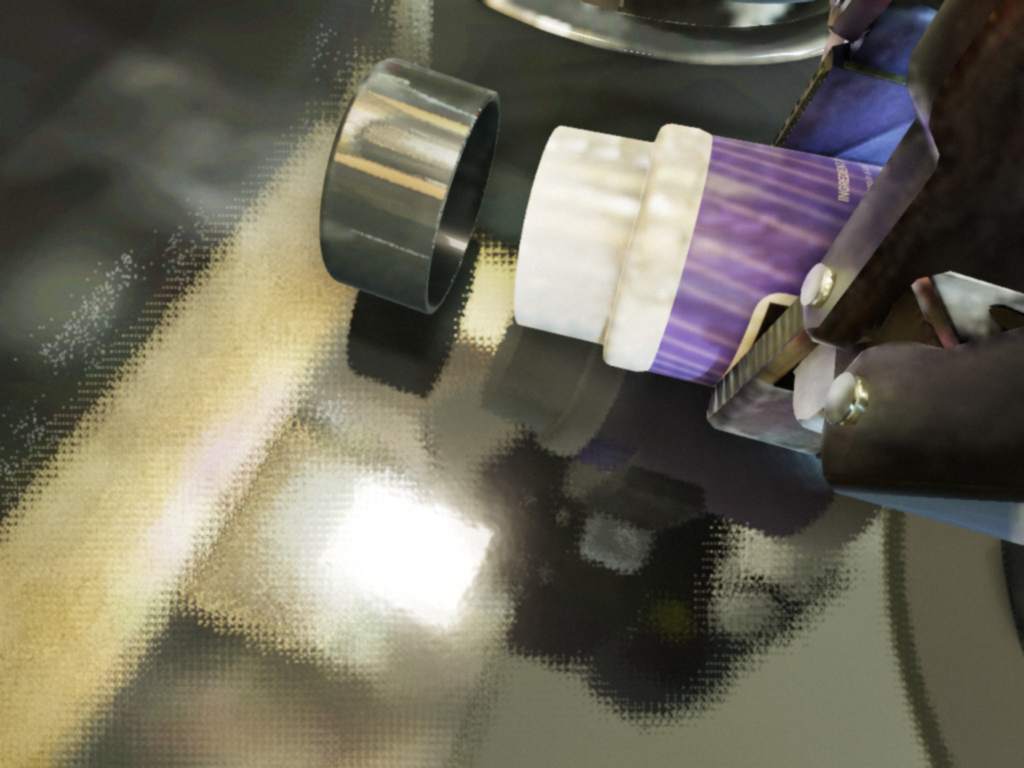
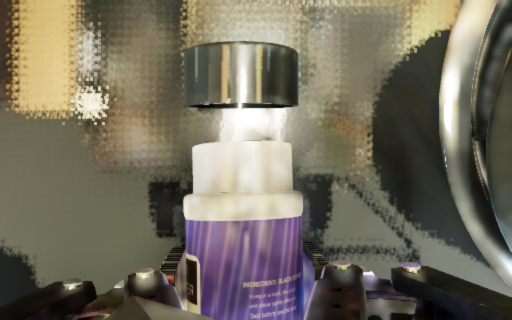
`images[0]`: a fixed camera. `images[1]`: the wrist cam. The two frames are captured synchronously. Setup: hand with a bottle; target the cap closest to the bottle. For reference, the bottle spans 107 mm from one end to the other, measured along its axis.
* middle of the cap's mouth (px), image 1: [464, 209]
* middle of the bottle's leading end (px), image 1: [539, 229]
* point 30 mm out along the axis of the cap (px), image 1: [605, 259]
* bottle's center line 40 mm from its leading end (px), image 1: [745, 274]
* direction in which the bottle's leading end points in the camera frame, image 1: [-0.96, -0.25, 0.14]
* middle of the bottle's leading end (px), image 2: [242, 146]
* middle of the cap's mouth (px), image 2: [241, 106]
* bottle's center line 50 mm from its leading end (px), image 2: [245, 277]
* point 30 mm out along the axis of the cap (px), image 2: [241, 182]
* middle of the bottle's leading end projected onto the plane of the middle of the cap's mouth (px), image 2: [242, 106]
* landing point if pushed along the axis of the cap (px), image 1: [464, 202]

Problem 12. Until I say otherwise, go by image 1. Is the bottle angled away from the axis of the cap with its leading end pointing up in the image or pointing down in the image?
down

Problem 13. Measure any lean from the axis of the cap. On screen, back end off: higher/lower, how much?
Higher, 7°

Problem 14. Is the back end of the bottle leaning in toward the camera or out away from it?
toward

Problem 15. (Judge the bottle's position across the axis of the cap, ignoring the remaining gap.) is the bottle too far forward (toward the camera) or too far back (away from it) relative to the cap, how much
too far forward, 1.3 mm

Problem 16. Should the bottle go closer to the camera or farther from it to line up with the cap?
Farther

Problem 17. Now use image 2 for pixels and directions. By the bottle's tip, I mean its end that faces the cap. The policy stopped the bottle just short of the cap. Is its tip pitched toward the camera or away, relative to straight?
Its tip is pitched away from the camera.

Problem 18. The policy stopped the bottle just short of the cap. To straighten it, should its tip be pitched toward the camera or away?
Its tip should be pitched toward the camera.
